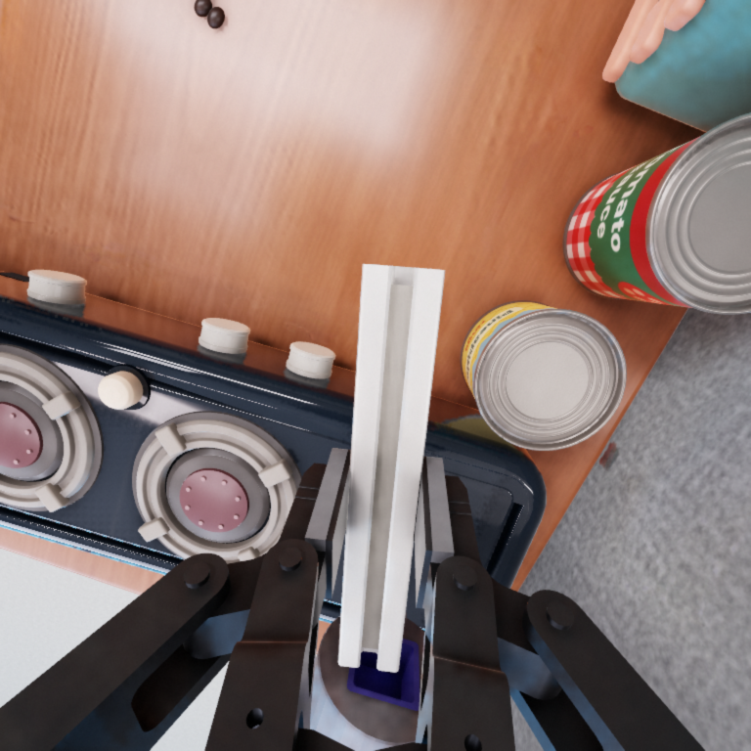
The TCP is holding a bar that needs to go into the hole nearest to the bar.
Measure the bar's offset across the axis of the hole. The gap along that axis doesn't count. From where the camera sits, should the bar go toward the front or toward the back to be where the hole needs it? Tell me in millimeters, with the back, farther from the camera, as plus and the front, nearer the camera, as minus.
+4 mm
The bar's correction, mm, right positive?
8 mm
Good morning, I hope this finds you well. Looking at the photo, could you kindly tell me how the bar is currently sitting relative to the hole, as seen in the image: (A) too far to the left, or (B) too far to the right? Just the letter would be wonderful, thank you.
A
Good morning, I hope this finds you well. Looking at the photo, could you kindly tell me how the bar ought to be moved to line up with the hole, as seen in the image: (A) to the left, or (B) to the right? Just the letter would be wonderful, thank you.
B
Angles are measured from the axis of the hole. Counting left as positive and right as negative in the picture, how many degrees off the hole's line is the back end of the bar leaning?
11°
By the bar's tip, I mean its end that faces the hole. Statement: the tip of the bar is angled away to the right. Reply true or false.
true
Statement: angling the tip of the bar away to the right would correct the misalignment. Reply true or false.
false
